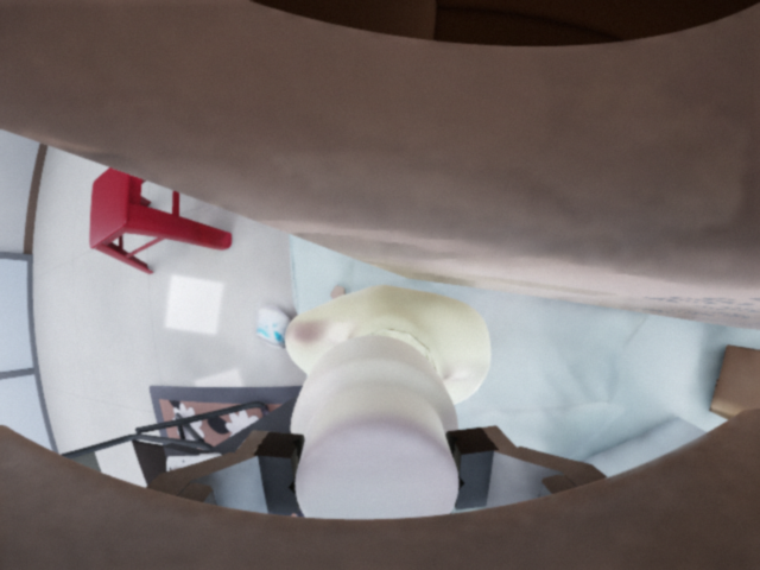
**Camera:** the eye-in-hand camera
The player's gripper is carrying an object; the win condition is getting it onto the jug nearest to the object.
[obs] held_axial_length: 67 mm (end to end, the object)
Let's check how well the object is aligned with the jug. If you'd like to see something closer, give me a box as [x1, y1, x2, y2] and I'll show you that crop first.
[190, 290, 470, 570]
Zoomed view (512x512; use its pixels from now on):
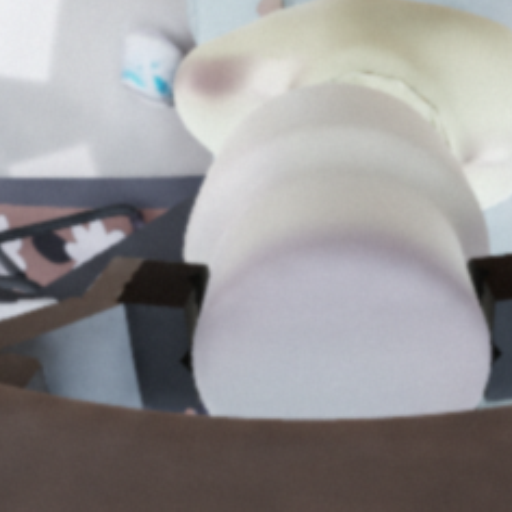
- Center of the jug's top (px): [362, 158]
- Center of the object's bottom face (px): [334, 203]
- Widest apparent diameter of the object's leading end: 248 px
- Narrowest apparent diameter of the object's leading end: 227 px
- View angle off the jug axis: 17°
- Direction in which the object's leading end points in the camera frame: [-0.03, 0.00, 1.00]
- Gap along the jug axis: 39.8 mm
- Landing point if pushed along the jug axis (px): [364, 161]
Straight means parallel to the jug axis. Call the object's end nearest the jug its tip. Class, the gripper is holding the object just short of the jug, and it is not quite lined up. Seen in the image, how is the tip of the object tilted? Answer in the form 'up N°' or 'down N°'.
up 2°
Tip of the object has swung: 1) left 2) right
1
